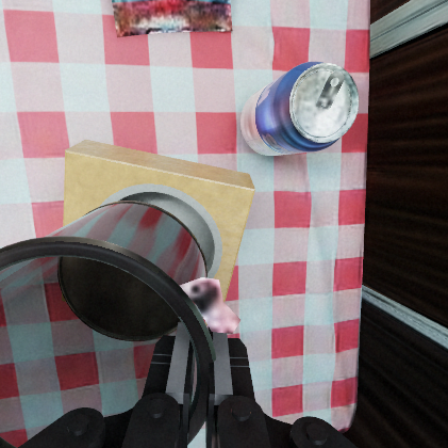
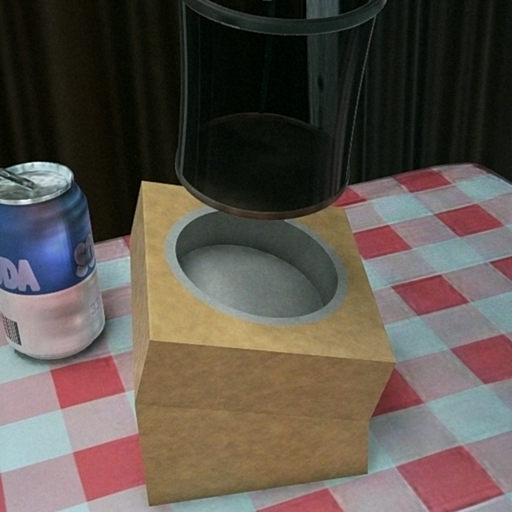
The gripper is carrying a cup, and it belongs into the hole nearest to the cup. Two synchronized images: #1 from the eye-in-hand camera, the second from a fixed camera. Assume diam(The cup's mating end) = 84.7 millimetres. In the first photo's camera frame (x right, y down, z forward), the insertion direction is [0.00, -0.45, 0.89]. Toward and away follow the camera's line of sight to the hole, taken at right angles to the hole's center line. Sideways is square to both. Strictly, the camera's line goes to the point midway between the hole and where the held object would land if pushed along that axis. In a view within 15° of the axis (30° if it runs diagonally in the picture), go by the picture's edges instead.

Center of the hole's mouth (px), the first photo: x=155, y=249
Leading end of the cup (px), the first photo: x=133, y=273
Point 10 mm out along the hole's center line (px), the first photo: x=153, y=255
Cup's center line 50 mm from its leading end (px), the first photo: x=110, y=312
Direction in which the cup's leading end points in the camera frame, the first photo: [0.00, -0.28, 0.96]
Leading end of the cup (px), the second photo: x=262, y=166
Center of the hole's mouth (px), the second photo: x=258, y=260
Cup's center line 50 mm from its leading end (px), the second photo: x=270, y=74
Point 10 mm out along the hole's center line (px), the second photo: x=262, y=245
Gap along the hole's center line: 61 mm
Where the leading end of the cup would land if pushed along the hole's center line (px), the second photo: x=233, y=264
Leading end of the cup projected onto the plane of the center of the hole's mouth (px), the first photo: x=150, y=231

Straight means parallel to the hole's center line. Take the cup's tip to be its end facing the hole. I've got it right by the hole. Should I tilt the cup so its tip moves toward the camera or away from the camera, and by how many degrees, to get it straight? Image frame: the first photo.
Tip toward the camera, 10°

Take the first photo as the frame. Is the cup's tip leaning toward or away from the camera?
It's leaning away from the camera.

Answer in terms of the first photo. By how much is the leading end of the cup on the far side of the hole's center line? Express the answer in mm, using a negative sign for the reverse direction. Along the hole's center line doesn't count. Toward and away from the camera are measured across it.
-13

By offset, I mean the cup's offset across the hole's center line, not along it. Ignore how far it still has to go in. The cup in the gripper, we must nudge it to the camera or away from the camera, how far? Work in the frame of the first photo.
Away from the camera, 13 mm.

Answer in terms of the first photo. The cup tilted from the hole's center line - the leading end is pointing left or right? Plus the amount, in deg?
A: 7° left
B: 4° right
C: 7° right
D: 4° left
B

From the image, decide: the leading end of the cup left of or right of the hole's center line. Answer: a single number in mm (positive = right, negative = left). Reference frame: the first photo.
-8

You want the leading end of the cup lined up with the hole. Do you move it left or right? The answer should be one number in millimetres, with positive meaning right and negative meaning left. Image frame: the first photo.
8
